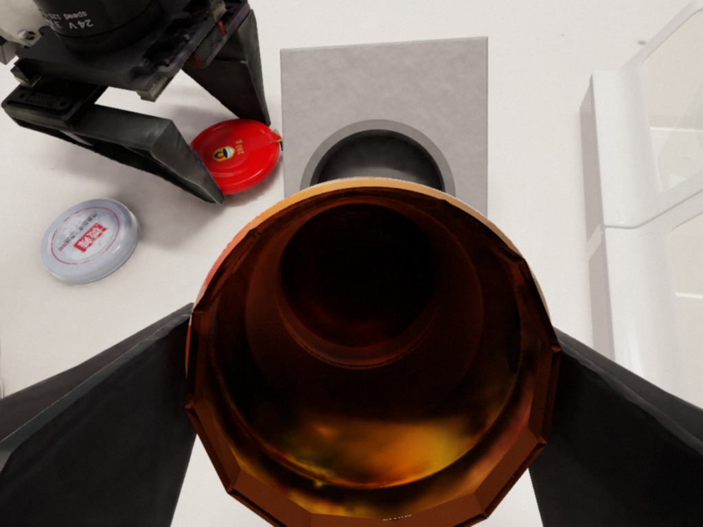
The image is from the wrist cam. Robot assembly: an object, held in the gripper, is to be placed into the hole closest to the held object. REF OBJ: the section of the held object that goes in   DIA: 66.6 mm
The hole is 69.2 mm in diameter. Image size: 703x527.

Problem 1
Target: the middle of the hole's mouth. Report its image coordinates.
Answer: [375, 199]
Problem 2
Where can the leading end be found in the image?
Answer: [357, 271]
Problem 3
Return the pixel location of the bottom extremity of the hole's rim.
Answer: [375, 267]
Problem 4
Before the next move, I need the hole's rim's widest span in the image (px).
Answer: 139 px
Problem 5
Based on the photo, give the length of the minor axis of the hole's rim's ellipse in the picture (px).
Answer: 136 px
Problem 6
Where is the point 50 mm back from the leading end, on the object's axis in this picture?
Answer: [359, 289]
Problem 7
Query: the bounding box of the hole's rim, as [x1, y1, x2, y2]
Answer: [308, 129, 445, 267]
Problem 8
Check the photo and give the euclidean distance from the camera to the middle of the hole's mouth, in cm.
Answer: 24.4 cm
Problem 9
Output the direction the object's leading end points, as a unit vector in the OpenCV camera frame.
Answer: [-0.01, -0.11, 0.99]
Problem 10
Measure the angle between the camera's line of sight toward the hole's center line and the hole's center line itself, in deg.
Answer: 5°
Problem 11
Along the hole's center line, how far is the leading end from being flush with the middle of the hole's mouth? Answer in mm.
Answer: Unclear when looking along the axis: roughly 26 to 52 mm. A look from the side would settle it.
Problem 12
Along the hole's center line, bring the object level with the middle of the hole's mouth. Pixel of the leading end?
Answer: [363, 265]
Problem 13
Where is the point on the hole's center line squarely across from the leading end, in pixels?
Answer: [371, 195]
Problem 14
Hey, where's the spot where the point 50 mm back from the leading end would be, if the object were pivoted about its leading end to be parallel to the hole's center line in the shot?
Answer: [342, 284]
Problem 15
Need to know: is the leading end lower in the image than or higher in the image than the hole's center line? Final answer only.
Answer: Lower
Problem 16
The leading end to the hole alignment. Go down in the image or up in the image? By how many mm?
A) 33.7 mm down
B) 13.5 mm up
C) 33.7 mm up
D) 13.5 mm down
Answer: C
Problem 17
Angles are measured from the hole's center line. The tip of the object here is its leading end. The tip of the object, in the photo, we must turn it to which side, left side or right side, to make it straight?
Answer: right
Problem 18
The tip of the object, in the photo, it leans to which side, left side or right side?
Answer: left
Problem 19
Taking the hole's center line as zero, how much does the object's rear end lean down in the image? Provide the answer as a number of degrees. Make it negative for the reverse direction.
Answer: 2
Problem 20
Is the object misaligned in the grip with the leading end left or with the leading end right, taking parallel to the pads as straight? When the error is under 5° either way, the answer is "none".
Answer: none
